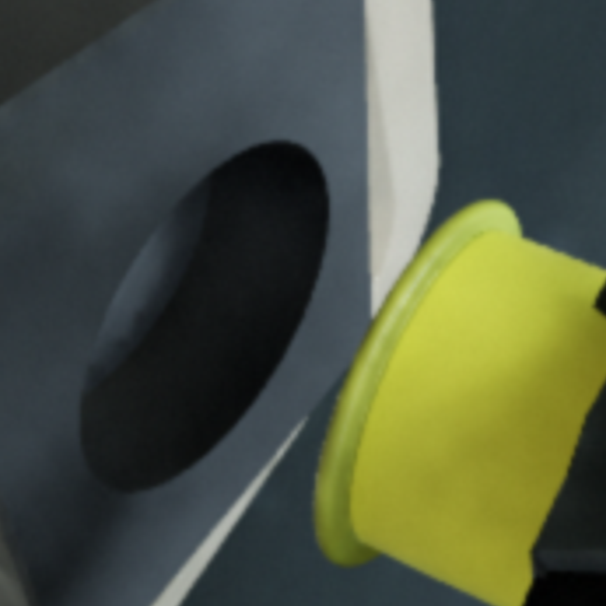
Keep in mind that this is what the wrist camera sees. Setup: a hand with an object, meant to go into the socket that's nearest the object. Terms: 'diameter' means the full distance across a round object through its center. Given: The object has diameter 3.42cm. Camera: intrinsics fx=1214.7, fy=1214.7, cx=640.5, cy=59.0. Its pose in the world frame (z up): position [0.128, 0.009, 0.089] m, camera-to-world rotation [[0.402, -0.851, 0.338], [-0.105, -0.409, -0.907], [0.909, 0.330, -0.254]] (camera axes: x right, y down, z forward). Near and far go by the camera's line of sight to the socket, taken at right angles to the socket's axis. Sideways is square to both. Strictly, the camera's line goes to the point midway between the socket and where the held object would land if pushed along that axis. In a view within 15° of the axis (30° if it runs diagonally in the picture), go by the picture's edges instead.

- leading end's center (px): (421, 374)
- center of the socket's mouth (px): (220, 313)
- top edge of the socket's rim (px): (308, 150)
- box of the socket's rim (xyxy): [79, 141, 329, 491]
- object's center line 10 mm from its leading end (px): (519, 416)
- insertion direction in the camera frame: [-0.91, -0.33, 0.25]
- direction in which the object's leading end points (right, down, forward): [-0.91, -0.31, 0.26]
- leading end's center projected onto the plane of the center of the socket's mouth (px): (231, 287)
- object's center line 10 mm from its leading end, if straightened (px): (518, 418)
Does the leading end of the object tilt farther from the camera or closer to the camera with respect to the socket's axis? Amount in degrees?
1 deg farther
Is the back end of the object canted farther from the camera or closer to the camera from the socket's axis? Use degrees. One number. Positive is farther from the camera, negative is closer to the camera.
-1
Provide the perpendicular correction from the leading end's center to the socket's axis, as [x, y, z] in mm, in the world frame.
[-2.6, -0.5, 0.0]
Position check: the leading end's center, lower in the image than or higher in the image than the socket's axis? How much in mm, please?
2.6 mm higher
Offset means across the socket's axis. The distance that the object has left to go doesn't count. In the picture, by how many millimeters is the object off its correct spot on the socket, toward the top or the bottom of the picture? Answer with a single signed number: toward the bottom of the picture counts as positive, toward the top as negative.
-2.6 mm
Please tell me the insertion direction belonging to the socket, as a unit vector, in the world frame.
[0.00, 0.00, -1.00]
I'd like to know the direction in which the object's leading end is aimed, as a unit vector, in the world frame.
[-0.02, -0.01, -1.00]
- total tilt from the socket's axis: 1 deg
